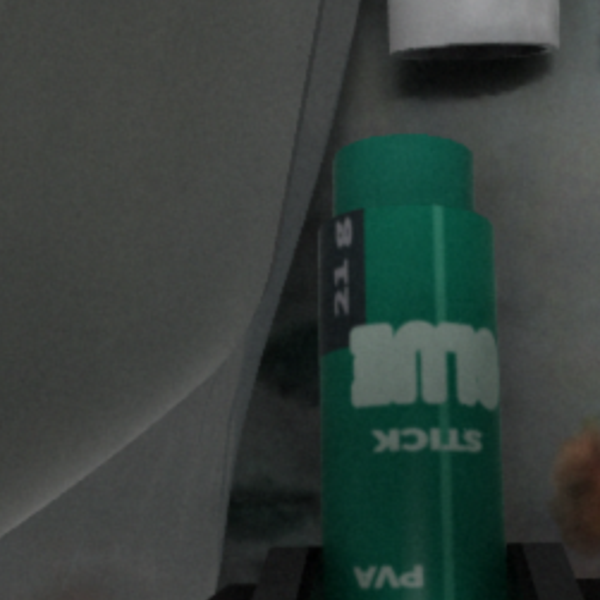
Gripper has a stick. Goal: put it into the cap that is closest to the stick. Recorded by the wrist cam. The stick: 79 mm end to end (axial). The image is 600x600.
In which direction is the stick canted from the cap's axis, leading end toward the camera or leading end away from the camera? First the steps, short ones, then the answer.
If it were straight, the stick would be seen about 89° from end-on
It's seen about 69° from end-on
Its rear end leans 89 - 69 = 20° toward the camera, so its leading end points away from the camera
Answer: away
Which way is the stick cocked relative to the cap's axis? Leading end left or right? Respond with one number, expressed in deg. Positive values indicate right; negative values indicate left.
0
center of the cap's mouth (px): (474, 52)
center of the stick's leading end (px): (403, 159)
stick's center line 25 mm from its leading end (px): (407, 336)
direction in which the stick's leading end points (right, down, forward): [-0.02, -0.99, 0.17]
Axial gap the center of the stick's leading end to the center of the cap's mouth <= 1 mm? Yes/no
no
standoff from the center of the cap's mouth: 14.9 mm
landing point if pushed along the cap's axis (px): (400, 48)
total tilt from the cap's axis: 20 degrees
